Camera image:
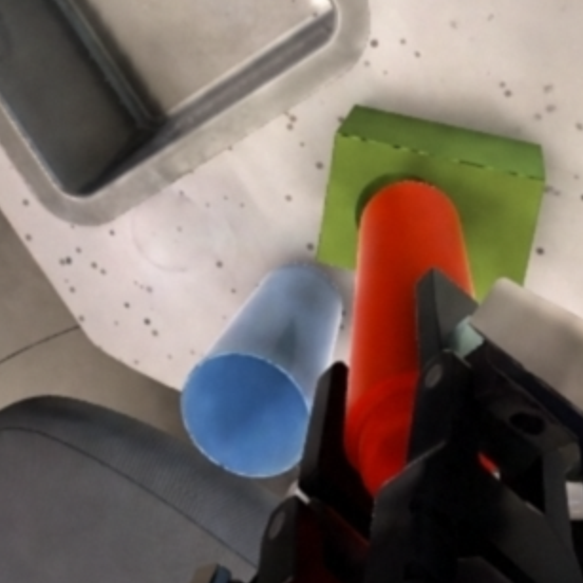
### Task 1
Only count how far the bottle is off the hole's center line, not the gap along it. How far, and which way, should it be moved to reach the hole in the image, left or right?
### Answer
3.6 mm left
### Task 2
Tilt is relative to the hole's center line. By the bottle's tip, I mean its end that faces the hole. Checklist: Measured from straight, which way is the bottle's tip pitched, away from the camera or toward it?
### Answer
The tip is pitched 3.7° away from the camera.
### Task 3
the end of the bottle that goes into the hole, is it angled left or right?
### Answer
left
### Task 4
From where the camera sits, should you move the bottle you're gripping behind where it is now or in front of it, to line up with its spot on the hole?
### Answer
Behind
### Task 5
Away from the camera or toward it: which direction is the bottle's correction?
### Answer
Away from the camera.
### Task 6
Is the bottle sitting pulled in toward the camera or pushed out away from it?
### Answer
Pulled in toward the camera, 7.1 mm.
